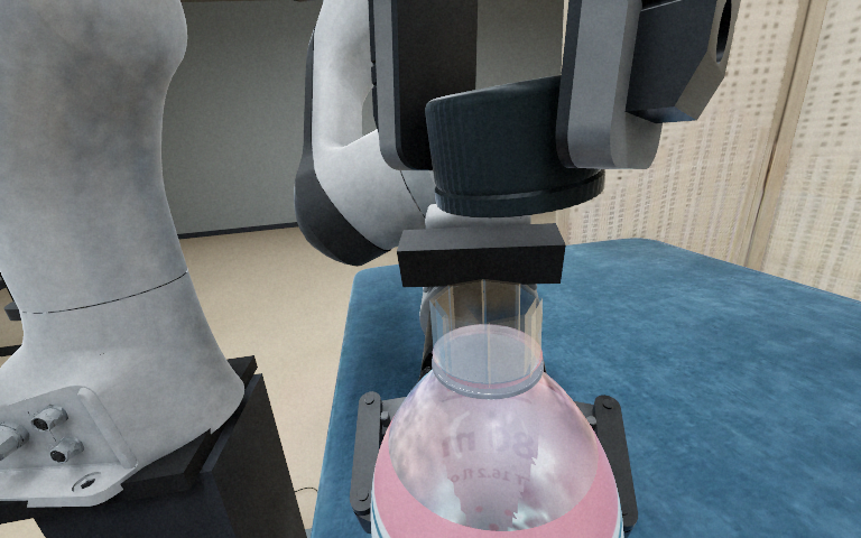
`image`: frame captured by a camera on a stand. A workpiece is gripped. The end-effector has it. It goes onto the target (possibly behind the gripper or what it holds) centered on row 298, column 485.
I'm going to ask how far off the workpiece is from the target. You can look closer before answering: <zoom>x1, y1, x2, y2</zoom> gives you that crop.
<zoom>300, 10, 730, 440</zoom>
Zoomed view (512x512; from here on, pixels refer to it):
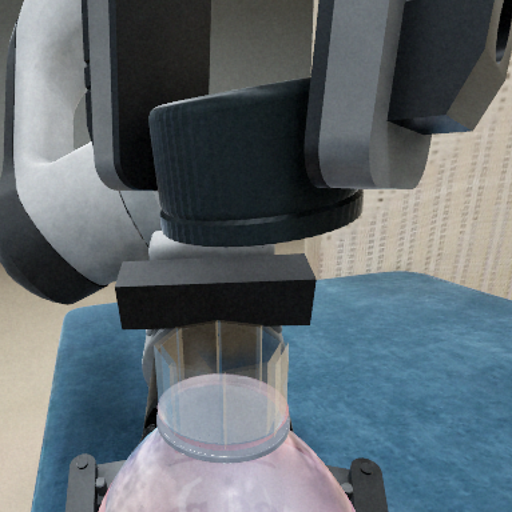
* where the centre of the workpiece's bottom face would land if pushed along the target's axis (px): [256, 352]
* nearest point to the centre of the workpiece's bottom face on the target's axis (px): [216, 216]
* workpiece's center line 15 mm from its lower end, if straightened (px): [256, 117]
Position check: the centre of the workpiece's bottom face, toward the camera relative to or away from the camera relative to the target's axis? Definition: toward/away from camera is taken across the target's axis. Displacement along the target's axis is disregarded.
toward
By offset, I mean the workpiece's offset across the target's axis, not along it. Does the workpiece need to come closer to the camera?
No.
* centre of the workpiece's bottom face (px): [256, 217]
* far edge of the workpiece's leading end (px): [252, 198]
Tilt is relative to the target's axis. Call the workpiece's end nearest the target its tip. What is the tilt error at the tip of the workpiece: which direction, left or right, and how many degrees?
Right, 3°
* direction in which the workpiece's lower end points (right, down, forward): [0.16, 0.90, 0.41]
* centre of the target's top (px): [220, 343]
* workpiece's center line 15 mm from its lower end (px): [250, 118]
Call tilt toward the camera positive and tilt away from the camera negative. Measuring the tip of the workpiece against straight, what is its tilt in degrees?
-6°
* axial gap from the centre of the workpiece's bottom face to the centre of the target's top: 24.3 mm
